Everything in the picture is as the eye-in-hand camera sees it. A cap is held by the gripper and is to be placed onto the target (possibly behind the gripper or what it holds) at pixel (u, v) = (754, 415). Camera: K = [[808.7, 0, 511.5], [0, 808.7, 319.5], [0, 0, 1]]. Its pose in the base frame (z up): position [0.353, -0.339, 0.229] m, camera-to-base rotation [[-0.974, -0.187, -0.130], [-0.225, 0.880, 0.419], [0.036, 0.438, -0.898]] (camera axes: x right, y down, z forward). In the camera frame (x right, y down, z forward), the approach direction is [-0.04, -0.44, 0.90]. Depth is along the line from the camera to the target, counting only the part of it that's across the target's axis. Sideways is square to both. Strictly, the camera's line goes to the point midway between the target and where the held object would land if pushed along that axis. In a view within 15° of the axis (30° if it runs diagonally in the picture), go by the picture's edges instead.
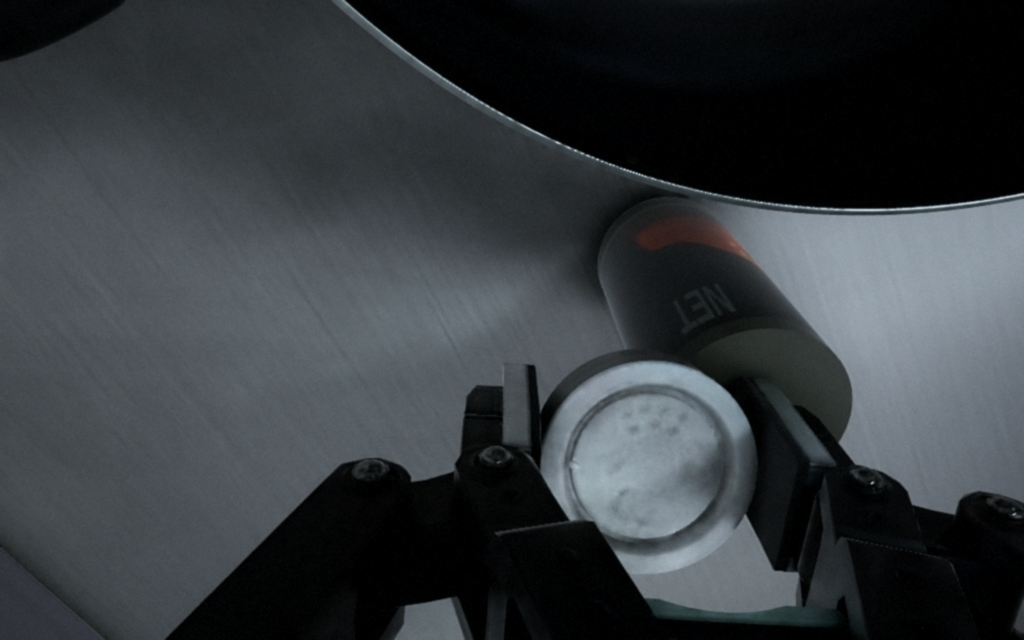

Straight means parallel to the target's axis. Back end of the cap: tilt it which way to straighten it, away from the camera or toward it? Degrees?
Away from the camera, 16°

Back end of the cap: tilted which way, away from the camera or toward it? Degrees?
Toward the camera, 16°

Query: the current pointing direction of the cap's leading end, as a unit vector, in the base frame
[-0.06, 0.30, -0.95]

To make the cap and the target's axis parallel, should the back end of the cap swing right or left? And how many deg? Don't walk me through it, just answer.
8° left
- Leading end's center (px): (634, 449)

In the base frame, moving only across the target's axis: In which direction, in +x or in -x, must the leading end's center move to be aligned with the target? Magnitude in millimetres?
25 mm -x
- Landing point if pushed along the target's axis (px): (628, 427)

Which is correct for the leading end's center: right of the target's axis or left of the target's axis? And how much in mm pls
25 mm left

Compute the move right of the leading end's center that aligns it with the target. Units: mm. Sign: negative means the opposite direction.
25

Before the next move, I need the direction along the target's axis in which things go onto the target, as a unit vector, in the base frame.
[0.00, 0.00, -1.00]
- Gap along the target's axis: 8 mm
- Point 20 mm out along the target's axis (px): (787, 474)
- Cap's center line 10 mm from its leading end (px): (645, 465)
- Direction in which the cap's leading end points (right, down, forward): [-0.05, -0.14, 0.99]
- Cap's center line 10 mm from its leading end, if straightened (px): (643, 480)
